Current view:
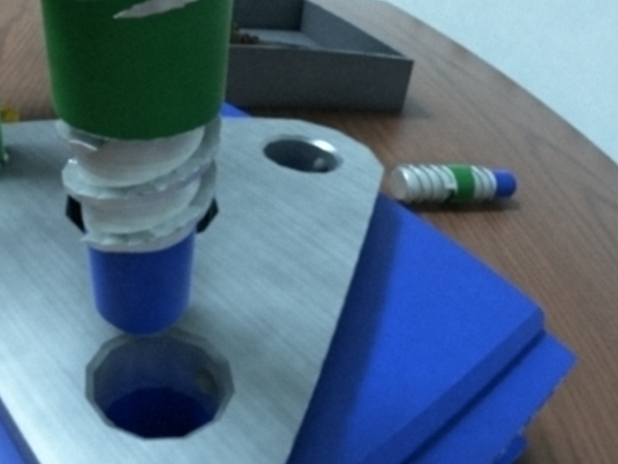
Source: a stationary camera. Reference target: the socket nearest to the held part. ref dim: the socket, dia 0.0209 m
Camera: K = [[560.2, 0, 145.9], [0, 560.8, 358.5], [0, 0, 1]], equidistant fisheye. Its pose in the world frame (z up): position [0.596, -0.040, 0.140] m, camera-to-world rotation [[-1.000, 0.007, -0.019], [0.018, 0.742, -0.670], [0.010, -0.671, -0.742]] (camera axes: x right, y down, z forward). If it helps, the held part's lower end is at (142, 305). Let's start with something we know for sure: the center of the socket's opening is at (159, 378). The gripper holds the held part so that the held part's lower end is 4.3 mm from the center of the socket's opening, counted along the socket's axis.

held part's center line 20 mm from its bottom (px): (140, 214)
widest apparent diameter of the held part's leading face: 85 px
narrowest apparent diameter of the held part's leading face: 66 px
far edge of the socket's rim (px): (159, 328)
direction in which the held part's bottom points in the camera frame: [0.01, 0.56, 0.83]
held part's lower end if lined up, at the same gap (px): (159, 360)
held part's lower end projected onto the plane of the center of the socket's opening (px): (142, 323)

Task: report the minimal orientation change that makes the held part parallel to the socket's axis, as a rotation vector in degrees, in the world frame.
[8, -1, 0]

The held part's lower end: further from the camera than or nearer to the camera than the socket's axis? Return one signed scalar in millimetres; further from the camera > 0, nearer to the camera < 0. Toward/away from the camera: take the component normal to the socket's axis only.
12.3

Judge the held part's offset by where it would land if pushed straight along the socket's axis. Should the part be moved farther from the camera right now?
No

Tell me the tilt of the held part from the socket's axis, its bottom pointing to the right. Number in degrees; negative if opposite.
1

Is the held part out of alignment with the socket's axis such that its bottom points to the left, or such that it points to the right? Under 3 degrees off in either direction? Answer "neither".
neither

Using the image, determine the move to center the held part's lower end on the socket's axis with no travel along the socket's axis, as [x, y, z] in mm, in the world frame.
[-2.5, 12.4, 0.0]

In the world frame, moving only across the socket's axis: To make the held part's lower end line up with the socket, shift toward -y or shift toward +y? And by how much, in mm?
12.4 mm +y

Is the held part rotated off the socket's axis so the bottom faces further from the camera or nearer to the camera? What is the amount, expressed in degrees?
8 degrees further

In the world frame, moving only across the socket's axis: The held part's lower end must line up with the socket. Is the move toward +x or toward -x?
-x

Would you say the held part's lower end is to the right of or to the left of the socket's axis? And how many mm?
3.0 mm left

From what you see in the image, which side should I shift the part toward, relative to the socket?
The right
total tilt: 8 degrees
